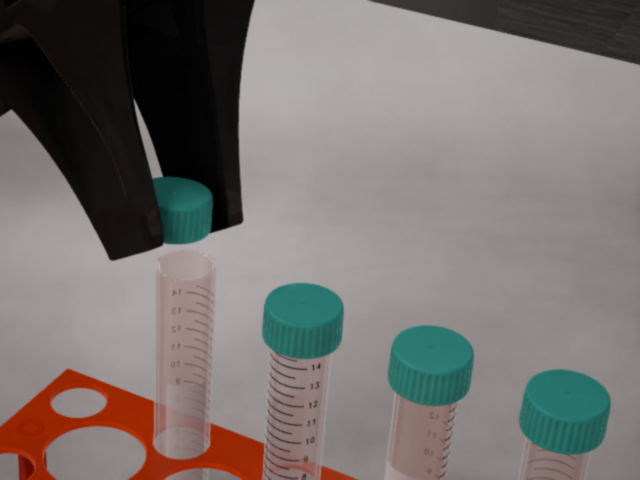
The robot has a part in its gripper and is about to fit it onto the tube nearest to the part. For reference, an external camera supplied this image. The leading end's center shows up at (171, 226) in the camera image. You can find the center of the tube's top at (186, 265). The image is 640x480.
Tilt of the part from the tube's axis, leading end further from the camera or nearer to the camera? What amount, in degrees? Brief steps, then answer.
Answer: If it were straight, the part would be seen about 59° from end-on
It's seen about 63° from end-on
Its tail end leans 63 - 59 = 4° further from the camera, so its leading end points nearer to the camera
Final answer: 4° nearer
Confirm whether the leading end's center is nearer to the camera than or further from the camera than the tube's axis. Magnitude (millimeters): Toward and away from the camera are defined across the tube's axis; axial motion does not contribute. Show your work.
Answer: Leading end at (171, 226), tube at (186, 265)
Gap along the axis ≈ 7.6 mm
Pushed straight on, it lands at (171, 250)
Its miss has a component of 14.5 px further from the camera
Scale that way ≈ 1.93 px/mm
Offset = 14.5 / 1.93 = 7.5 mm
Final answer: 7.5 mm further
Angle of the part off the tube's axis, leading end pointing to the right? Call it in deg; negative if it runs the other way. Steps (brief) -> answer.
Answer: Leading end at (171, 226)
10 mm back along its center line: (174, 194)
If it were straight, that would be at (172, 195)
The difference has a component of 2.2 px to the right
At about 3.7 px/mm, that's 2.2 / 3.7 = 0.6 mm
Its tail end leans asin(0.6 / 10) = 3° that way, so its leading end points to the left
Final answer: -3
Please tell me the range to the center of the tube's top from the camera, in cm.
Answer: 38.7 cm
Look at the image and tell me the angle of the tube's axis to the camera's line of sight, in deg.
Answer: 58
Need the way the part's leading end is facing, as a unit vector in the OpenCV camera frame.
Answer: [-0.12, 0.89, 0.45]
